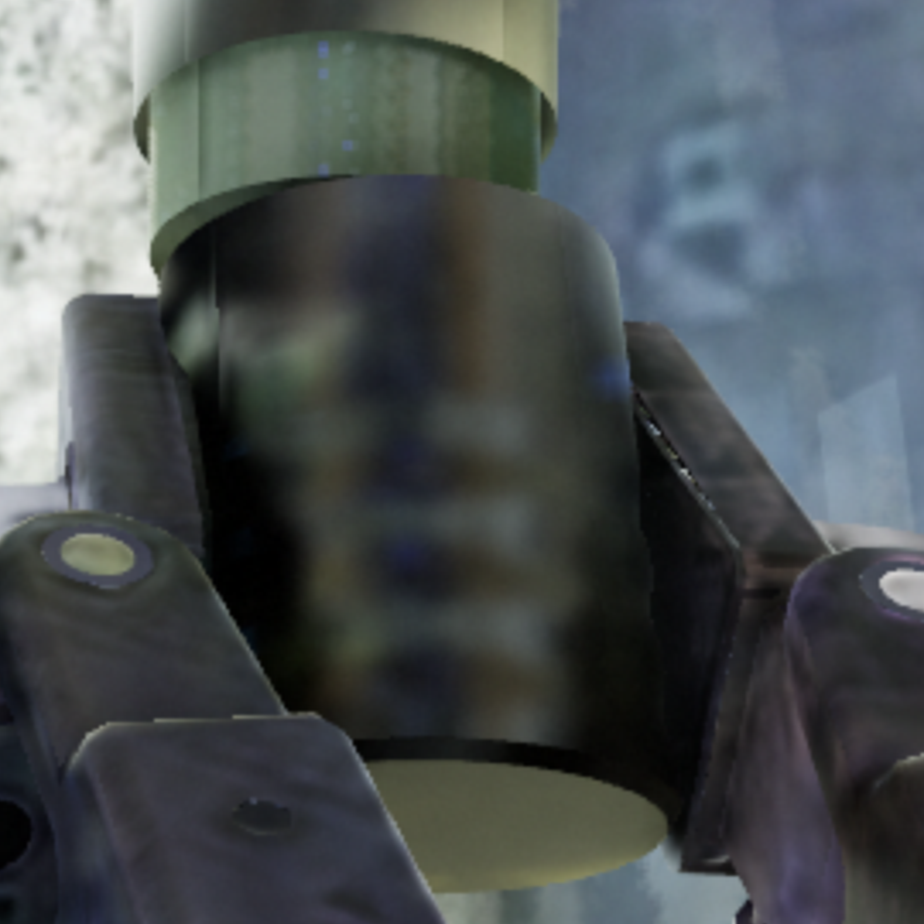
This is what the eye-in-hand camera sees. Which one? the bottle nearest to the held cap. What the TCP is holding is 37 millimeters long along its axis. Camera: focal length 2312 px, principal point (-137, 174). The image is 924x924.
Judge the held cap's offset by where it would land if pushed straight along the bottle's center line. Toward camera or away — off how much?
4.2 mm toward the camera.
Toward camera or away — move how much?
4.2 mm away from the camera.
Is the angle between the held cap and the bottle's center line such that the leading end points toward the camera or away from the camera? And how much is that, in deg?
4° away
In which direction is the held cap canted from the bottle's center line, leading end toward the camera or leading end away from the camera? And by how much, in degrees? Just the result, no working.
4° away
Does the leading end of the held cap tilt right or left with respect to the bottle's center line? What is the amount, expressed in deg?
3° left
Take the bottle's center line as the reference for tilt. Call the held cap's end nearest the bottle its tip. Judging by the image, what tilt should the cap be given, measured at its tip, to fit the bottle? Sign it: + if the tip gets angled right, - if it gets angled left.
3°
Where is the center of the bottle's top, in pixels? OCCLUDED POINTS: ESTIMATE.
(341, 263)
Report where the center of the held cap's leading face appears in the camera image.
(382, 290)
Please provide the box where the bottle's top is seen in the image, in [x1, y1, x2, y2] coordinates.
[147, 175, 542, 339]
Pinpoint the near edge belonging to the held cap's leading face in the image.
(383, 174)
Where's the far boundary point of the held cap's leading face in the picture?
(382, 388)
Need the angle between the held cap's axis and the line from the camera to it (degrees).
62
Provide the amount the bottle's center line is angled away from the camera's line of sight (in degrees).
65
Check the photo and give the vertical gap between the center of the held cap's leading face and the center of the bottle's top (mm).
4.0
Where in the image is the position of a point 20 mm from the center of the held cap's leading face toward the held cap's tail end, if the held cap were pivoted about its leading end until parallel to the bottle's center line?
(384, 570)
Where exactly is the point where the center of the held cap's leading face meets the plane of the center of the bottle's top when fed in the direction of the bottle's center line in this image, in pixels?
(382, 237)
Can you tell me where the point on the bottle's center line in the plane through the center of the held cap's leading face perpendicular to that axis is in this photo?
(341, 314)
